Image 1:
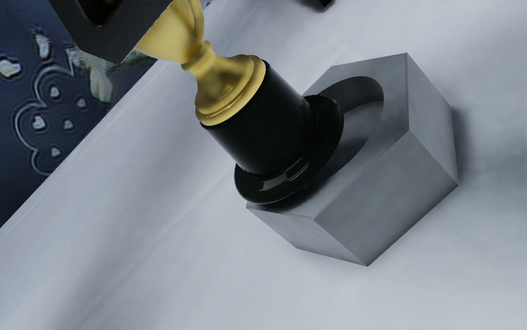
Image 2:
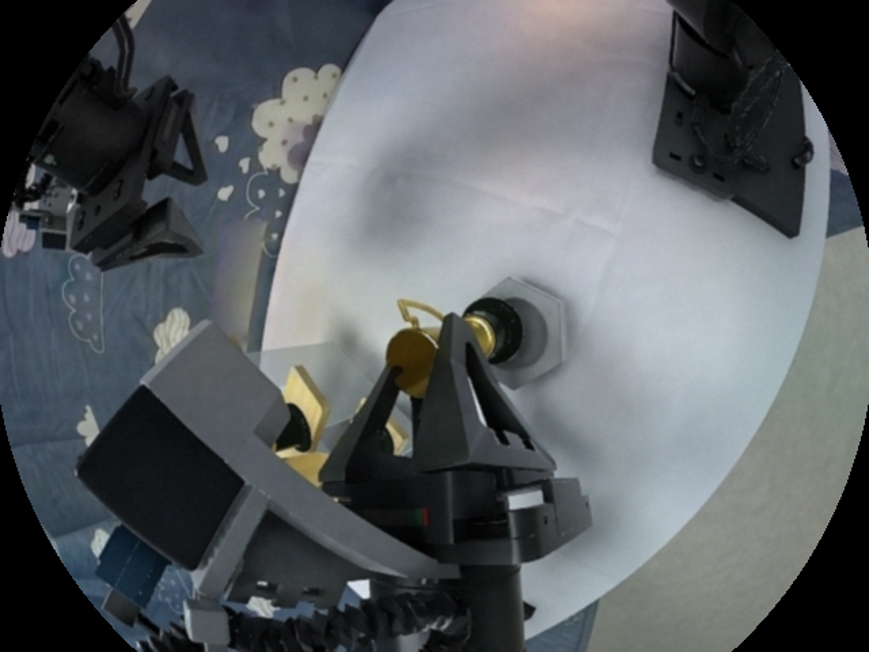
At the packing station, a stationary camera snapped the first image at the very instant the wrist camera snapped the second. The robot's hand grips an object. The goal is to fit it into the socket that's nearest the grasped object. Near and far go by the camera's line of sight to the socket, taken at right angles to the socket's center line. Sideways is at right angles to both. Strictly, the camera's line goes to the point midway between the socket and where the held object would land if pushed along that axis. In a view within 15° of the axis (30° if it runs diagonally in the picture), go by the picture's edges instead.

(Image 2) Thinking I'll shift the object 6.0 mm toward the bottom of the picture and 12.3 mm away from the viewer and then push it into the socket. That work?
Not yet. That move goes the wrong way. Tilt the object's back end 4.1° toward the top of the picture, pivoting on its leading end. Shift the object 6.0 mm toward the bottom of the picture and 12.3 mm toward the viewer. Then guide it straight in.

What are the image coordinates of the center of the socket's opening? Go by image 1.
[322, 131]

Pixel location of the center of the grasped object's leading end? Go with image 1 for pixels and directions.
[288, 149]

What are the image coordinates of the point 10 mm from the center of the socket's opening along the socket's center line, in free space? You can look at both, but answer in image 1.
[305, 114]

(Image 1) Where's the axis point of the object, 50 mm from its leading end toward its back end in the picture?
[193, 53]

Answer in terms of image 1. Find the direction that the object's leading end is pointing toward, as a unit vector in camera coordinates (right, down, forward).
[0.62, 0.59, 0.52]

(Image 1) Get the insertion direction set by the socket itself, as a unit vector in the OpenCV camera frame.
[0.67, 0.58, 0.46]

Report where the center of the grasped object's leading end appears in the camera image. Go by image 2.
[490, 331]

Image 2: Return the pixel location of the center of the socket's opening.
[511, 334]

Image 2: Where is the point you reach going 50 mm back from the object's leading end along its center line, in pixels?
[459, 344]

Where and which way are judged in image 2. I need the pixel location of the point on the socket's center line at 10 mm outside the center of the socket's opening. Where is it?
[507, 336]

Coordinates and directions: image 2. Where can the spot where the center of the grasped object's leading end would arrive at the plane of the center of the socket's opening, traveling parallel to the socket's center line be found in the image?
[493, 330]

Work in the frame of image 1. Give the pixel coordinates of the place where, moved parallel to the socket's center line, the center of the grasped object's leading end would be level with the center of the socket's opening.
[300, 160]
